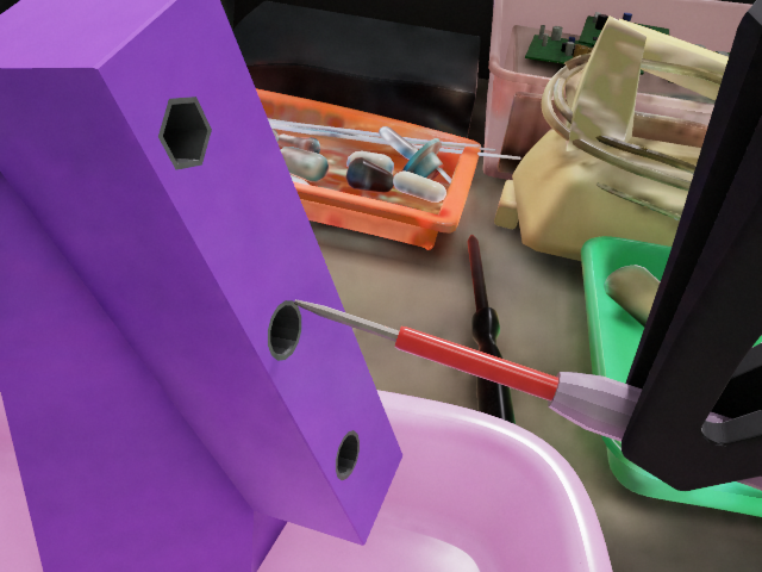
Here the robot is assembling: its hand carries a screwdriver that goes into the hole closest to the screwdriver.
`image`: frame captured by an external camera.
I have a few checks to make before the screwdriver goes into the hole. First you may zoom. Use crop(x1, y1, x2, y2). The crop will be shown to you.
crop(240, 230, 420, 410)
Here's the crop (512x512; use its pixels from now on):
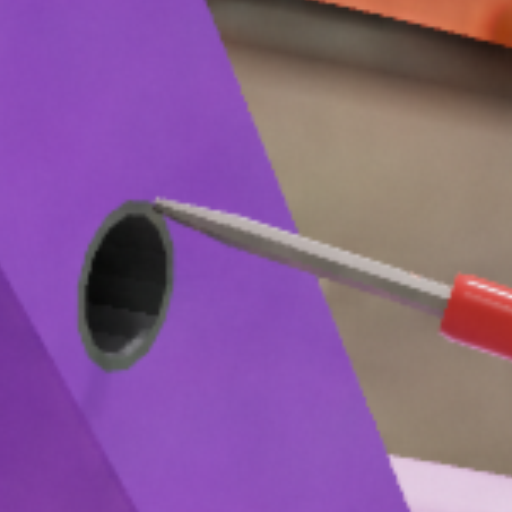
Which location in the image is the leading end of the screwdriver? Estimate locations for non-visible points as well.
[154, 204]
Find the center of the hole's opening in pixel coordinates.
[127, 286]
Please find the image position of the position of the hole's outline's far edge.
[165, 291]
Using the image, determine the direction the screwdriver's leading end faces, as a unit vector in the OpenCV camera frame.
[-0.94, -0.31, 0.10]
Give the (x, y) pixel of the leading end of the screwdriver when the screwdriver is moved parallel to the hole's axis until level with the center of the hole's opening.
[141, 202]
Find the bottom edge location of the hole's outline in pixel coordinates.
[114, 358]
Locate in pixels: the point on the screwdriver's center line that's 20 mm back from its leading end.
[421, 294]
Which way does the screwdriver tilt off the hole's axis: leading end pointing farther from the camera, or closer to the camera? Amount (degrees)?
Closer, 20.5 deg
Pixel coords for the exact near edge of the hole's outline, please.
[86, 280]
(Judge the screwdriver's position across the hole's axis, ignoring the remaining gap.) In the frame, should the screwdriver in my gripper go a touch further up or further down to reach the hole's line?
down
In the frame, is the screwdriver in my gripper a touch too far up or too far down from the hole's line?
up
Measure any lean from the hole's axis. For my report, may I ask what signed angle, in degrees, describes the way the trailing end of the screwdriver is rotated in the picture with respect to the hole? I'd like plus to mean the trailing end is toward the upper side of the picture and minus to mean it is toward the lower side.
-8.9°
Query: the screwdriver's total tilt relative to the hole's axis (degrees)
22.2 deg
